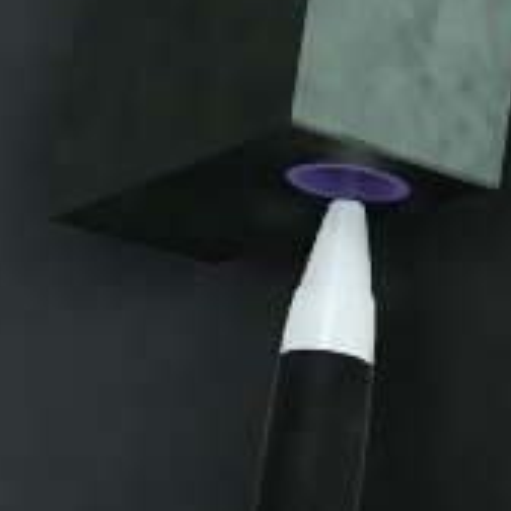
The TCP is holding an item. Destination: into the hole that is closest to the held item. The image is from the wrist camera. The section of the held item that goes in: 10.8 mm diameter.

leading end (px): (347, 205)
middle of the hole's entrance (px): (347, 183)
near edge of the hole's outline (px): (349, 168)
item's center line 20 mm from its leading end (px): (324, 374)
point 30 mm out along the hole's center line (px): (310, 439)
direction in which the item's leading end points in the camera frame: [0.15, -0.97, 0.19]
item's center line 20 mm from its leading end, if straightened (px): (322, 377)
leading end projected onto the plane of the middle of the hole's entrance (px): (351, 178)
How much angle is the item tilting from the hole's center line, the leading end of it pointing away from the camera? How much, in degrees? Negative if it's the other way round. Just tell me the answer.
5
